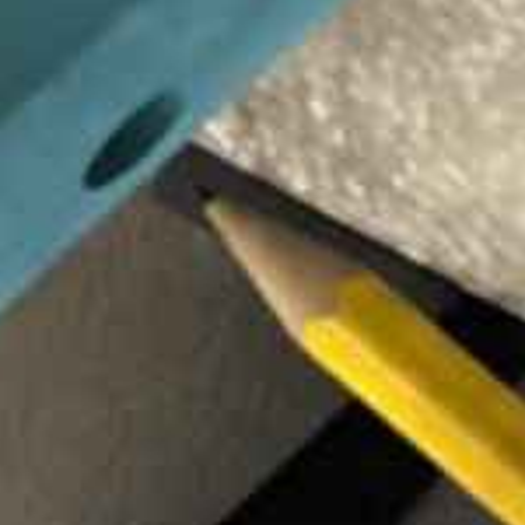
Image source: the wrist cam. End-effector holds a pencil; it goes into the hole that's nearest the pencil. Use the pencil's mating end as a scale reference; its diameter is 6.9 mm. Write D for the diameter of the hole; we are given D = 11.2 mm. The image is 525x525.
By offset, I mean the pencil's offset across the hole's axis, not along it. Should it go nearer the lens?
Yes
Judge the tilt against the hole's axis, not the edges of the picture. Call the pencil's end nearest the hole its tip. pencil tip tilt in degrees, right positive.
-4
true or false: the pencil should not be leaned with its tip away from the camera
false
